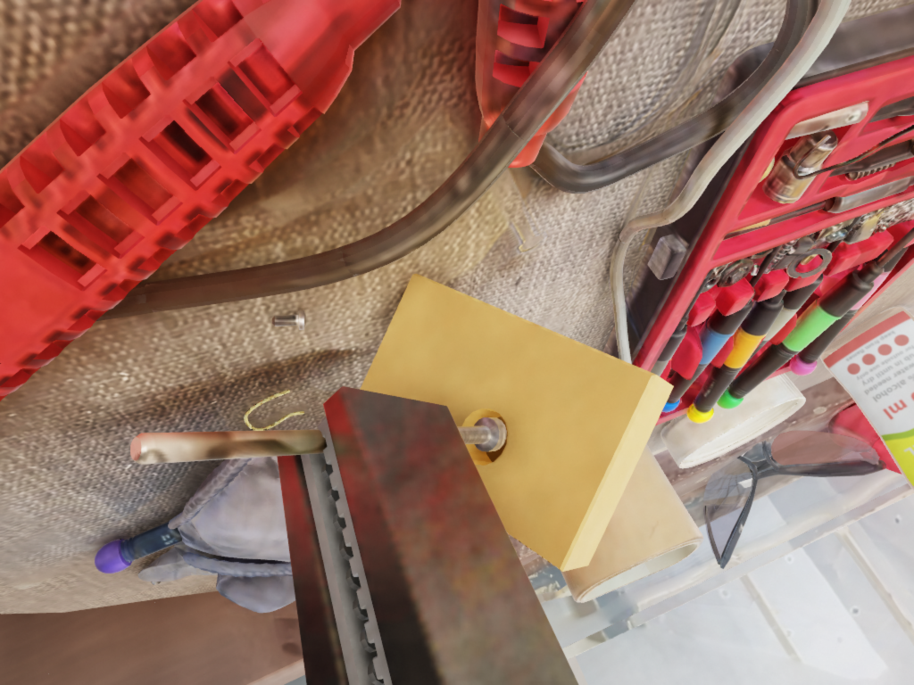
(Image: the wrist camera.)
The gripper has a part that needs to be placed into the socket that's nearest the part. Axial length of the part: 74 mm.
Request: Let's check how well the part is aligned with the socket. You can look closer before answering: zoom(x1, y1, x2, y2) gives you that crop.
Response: zoom(450, 370, 630, 550)
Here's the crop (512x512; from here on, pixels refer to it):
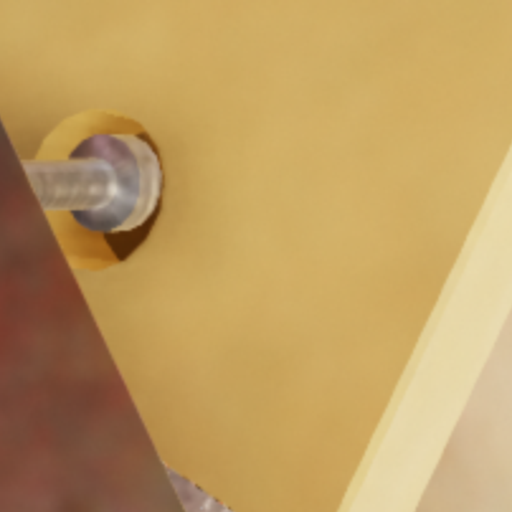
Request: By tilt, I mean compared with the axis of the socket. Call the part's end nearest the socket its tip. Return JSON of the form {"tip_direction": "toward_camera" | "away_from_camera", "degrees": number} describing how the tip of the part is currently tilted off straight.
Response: {"tip_direction": "toward_camera", "degrees": 4.3}
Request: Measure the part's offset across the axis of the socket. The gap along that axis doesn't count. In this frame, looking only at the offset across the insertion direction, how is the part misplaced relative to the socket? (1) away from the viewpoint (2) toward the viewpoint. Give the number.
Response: 2
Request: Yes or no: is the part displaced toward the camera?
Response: Yes
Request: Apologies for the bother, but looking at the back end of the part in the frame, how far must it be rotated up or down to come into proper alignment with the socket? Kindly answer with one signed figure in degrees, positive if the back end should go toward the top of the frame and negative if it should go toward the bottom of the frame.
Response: +7.5°
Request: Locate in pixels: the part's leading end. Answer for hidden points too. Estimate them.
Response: (129, 181)
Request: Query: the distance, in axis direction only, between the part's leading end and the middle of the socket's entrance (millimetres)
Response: 6.2 mm
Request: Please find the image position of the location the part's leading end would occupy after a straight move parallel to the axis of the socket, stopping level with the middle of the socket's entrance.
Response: (167, 189)
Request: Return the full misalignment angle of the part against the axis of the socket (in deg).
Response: 8.6 degrees
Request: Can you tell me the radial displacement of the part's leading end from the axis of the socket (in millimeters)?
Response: 6.6 mm
